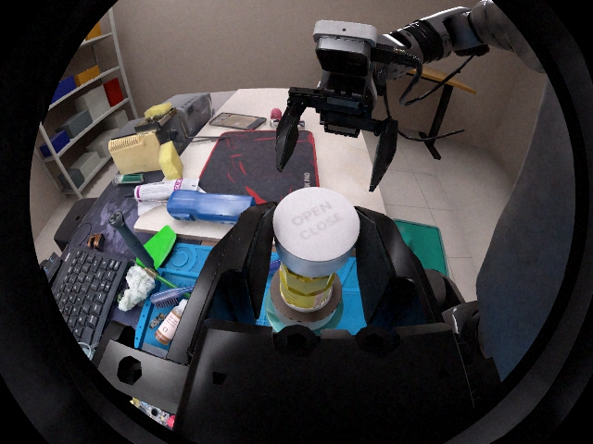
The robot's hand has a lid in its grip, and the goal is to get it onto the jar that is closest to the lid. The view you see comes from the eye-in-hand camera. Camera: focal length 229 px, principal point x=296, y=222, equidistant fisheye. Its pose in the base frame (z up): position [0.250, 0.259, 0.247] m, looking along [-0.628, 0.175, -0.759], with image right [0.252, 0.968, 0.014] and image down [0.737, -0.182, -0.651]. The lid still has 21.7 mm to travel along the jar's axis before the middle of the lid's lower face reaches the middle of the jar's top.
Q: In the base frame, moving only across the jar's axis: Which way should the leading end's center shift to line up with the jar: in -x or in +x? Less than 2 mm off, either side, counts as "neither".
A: -x
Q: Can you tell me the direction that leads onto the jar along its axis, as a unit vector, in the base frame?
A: [0.00, 0.00, -1.00]
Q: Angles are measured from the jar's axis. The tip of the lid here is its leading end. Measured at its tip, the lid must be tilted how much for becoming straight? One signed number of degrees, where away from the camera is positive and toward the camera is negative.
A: -9°
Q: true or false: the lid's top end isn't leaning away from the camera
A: true
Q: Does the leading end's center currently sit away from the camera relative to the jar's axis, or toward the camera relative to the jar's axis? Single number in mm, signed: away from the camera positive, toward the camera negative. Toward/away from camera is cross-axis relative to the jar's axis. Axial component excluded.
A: -4.2
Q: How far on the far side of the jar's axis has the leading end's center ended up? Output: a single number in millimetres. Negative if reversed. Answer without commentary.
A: -4.2
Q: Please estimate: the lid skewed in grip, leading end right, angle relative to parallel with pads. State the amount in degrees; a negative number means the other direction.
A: 0
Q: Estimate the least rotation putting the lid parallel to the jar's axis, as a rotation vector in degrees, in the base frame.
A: [-3, -8, 0]
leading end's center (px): x=313, y=240
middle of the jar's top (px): x=308, y=257
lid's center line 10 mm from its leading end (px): x=315, y=229
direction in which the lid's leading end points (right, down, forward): [0.00, 0.53, 0.85]
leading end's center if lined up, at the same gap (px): x=311, y=233
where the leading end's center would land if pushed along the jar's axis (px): x=310, y=265
